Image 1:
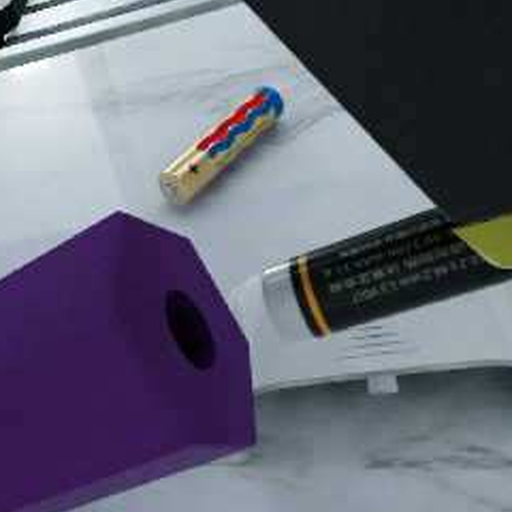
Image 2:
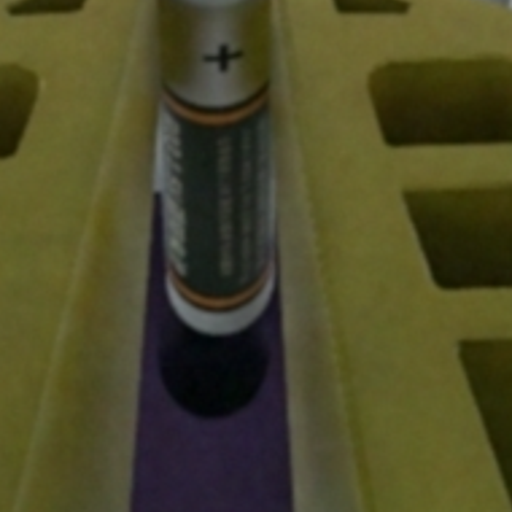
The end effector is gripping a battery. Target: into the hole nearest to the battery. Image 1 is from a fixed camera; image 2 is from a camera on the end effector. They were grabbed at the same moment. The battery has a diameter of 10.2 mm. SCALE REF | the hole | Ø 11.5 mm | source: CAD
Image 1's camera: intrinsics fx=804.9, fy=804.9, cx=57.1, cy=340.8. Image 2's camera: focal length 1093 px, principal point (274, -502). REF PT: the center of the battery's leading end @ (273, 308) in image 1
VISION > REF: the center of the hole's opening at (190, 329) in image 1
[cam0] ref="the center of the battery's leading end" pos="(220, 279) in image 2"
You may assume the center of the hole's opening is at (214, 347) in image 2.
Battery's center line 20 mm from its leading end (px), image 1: (448, 251)
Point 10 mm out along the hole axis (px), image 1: (260, 298)
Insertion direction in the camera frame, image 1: [-0.75, 0.38, 0.54]
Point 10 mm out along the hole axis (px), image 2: (212, 304)
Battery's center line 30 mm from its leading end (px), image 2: (216, 67)
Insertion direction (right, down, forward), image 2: [-0.02, 0.84, 0.55]
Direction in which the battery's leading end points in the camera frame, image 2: [-0.01, 0.90, 0.43]
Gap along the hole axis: 10.8 mm
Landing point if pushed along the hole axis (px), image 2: (221, 326)
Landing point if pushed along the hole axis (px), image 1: (198, 341)
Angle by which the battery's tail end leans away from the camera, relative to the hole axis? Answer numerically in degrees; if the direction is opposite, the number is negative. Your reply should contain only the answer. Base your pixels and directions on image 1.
5
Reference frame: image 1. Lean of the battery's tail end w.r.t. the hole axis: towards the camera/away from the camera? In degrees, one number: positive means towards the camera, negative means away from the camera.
-5
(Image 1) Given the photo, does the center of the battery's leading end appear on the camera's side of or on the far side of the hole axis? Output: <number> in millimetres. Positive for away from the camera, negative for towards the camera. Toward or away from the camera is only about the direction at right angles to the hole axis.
0.5
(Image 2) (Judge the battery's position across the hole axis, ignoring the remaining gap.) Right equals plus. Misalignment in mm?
0.8 mm
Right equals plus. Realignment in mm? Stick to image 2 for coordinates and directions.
-0.8 mm
